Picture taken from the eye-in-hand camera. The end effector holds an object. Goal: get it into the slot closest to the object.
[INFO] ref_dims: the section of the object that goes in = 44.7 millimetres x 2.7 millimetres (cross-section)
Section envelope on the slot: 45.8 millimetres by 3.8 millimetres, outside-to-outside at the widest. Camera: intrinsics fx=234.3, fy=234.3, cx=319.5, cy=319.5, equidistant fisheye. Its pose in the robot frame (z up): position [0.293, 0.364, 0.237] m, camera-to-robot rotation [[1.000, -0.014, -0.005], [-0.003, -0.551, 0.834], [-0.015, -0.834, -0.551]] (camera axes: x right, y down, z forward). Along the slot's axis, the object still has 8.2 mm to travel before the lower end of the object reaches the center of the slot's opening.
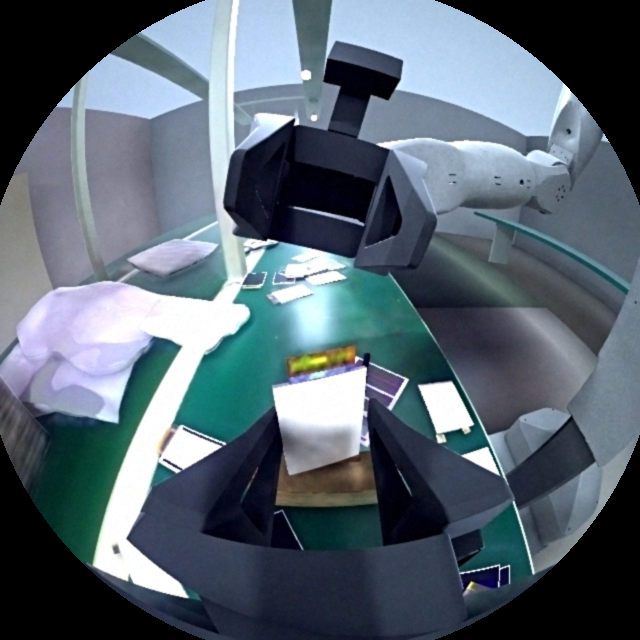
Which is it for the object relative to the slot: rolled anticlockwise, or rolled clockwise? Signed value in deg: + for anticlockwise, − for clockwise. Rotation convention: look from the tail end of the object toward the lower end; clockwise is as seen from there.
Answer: 20
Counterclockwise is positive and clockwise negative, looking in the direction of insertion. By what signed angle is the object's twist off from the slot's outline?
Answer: +20°
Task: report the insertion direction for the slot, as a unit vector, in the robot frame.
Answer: [0.00, 0.00, -1.00]
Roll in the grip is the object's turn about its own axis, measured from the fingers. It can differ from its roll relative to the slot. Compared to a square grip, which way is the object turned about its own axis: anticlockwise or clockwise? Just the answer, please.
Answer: Anticlockwise
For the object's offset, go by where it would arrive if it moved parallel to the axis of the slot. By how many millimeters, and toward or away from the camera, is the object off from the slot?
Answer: 5.6 mm toward the camera.
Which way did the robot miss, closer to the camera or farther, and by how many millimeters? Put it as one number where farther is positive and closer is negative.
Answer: -5.6 mm
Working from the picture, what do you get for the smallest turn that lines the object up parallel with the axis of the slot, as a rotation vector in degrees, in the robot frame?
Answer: [16, 0, 0]
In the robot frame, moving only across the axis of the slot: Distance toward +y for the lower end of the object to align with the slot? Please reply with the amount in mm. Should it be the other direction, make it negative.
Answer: 5.6
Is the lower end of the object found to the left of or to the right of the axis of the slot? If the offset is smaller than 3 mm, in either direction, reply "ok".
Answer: ok
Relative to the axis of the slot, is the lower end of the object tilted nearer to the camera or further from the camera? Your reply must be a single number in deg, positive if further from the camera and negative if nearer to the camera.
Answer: -16
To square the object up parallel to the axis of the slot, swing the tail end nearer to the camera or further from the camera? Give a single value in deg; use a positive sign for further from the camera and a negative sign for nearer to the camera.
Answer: -16
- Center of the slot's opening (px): (326, 460)
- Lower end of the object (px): (324, 464)
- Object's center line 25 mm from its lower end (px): (324, 436)
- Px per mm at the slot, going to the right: 1.6
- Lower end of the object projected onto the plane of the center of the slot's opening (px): (324, 468)
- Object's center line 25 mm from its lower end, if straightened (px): (324, 447)
